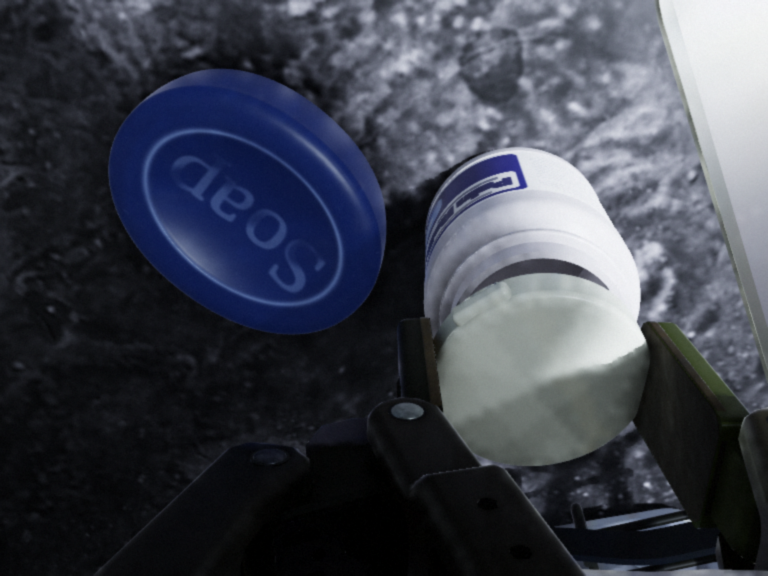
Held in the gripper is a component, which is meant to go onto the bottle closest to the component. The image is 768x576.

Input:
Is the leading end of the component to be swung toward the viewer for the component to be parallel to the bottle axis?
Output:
No
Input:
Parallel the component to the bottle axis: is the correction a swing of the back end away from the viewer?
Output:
No
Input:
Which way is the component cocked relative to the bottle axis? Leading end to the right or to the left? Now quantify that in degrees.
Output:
Left, 1°
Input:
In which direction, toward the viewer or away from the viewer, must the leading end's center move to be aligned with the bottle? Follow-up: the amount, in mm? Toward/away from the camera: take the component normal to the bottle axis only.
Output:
Toward, 2 mm
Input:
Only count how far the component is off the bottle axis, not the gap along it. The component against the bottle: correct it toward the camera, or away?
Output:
toward the camera
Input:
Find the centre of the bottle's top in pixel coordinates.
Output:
[539, 334]
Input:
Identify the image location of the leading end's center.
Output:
[534, 363]
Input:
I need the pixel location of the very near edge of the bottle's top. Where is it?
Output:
[518, 253]
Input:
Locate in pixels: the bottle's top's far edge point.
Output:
[557, 408]
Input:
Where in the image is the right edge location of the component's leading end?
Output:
[641, 337]
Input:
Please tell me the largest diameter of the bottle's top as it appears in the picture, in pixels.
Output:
181 px
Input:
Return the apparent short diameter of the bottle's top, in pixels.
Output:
158 px
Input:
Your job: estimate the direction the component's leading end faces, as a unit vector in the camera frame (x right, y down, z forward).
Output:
[-0.01, -0.54, 0.84]
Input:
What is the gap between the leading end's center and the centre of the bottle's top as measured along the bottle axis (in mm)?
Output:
7 mm
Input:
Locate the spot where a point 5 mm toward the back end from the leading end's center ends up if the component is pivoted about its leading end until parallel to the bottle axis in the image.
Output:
[537, 375]
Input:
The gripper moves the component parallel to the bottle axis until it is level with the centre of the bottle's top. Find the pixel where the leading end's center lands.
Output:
[530, 346]
